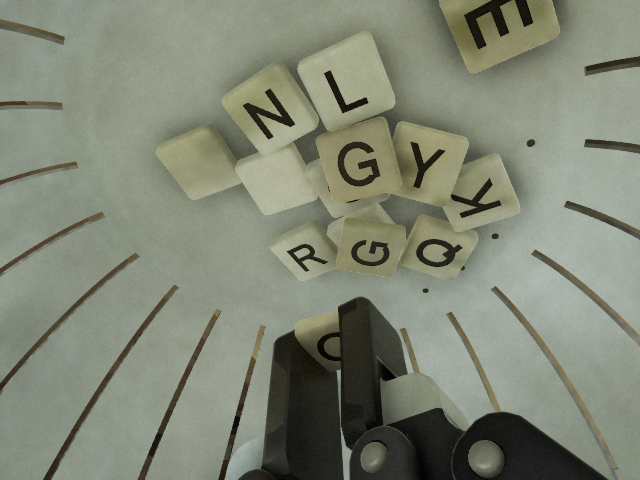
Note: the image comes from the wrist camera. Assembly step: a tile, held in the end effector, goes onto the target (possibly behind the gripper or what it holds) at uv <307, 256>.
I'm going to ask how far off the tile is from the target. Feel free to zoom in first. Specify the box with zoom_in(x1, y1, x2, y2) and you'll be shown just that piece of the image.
zoom_in(190, 150, 410, 370)
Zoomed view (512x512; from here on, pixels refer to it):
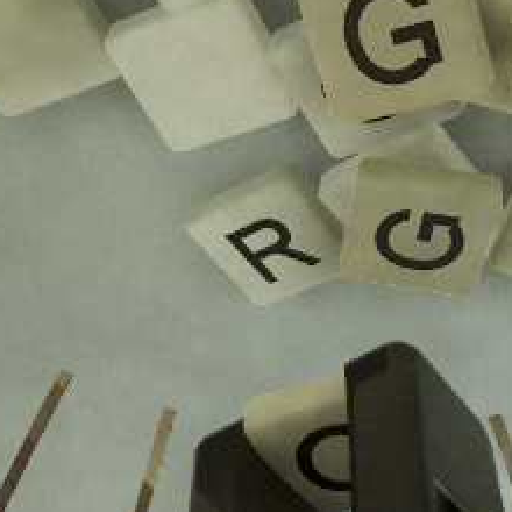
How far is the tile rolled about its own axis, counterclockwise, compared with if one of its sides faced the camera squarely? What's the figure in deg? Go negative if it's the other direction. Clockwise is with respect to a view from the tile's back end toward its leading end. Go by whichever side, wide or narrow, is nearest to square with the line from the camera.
19
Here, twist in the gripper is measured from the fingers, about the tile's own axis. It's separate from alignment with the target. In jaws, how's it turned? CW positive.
+13°
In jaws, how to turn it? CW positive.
-13°
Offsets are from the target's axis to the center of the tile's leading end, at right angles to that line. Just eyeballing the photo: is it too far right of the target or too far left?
It's too far right.
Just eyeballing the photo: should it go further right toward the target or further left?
It should go further left.
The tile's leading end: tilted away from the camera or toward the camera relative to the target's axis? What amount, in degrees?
away, 7 degrees
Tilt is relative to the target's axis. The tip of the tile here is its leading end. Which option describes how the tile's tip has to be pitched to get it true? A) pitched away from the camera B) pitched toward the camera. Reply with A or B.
B
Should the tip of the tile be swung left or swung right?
It should be swung right.
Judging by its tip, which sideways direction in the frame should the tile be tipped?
Right
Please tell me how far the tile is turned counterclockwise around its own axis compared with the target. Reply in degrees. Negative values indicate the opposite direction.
-12
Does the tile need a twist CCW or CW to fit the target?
It needs a 12° twist CCW.
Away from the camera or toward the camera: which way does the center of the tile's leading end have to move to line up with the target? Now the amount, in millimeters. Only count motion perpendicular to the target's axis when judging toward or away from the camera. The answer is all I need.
toward, 0.4 mm
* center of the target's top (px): (273, 248)
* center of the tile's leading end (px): (344, 429)
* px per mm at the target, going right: 7.1
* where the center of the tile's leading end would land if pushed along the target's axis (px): (359, 262)
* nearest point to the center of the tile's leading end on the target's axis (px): (241, 412)
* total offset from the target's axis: 12.5 mm
